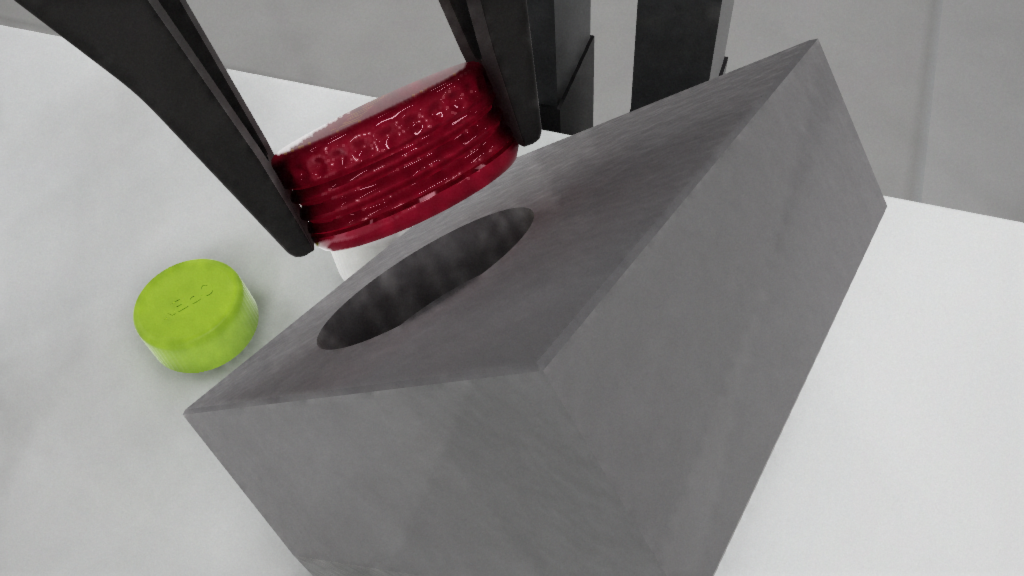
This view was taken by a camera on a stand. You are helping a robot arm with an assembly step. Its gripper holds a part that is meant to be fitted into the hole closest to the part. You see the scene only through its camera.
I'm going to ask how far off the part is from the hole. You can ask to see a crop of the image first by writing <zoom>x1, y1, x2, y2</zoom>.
<zoom>120, 36, 660, 576</zoom>
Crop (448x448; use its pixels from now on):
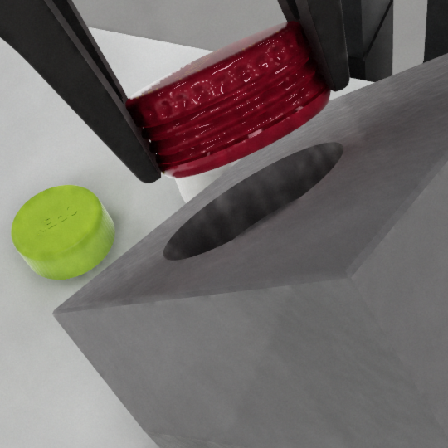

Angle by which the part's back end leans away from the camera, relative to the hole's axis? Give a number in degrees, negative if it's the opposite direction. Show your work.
If it were straight, the part would be seen about 82° from end-on
It's seen about 79° from end-on
Its back end leans 82 - 79 = 3° closer to the camera, so its leading end points farther from the camera
=> -3

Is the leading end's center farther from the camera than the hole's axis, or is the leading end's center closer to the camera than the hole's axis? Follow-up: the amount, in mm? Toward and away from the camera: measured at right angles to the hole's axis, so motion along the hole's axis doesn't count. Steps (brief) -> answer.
Leading end at x=248, y=135, hole at x=252, y=197
Gap along the axis ≈ 11.4 mm
Pushed straight in, it lands at x=276, y=181
Its miss has a component of 0.6 px farther from the camera
Scale that way ≈ 1.05 px/mm
Offset = 0.6 / 1.05 = 0.6 mm
=> Farther, 0.6 mm

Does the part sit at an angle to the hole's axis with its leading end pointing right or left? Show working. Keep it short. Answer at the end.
Leading end at x=248, y=135
10 mm back along its center line: x=226, y=91
If it were straight, that would be at x=222, y=93
The difference has a component of 4.5 px right
At about 4.99 px/mm, that's 4.5 / 4.99 = 0.9 mm
Its back end leans asin(0.9 / 10) = 5° that way, so its leading end points left
=> Left

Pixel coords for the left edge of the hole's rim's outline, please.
x=163, y=252

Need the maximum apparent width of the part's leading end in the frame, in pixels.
187 px

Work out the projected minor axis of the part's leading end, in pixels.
35 px

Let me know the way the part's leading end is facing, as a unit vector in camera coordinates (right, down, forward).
[0.40, 0.85, 0.33]

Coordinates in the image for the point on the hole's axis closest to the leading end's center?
x=223, y=151
